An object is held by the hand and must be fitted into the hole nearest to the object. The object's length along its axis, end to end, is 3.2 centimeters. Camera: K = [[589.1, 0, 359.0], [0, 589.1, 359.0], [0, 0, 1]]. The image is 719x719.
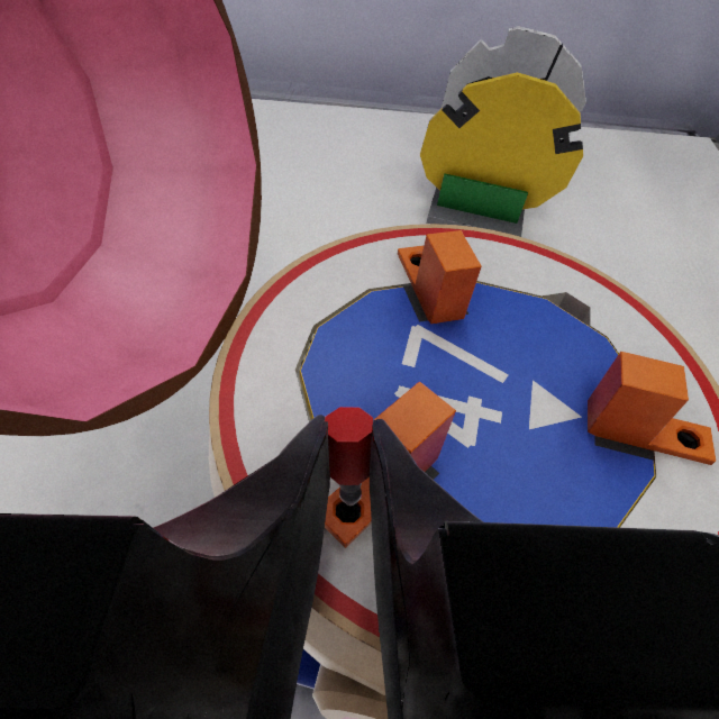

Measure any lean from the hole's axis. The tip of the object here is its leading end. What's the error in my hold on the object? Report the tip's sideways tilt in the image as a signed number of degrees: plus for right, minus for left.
7°
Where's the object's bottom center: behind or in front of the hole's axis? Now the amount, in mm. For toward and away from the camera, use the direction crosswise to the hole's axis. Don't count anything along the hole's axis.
in front, 2.2 mm
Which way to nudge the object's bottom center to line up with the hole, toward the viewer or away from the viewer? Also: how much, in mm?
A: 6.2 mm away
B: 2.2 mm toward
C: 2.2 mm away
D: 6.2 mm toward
C
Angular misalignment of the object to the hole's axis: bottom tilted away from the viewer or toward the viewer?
toward
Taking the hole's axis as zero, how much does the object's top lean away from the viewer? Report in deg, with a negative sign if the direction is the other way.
+11
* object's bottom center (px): [350, 502]
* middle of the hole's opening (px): [348, 509]
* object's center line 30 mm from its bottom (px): [348, 427]
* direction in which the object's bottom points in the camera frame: [0.01, 0.77, 0.64]
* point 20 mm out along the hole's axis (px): [354, 477]
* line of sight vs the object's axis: 37°
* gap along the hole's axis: 9.3 mm
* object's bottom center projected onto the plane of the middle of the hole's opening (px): [348, 516]
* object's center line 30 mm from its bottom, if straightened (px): [360, 447]
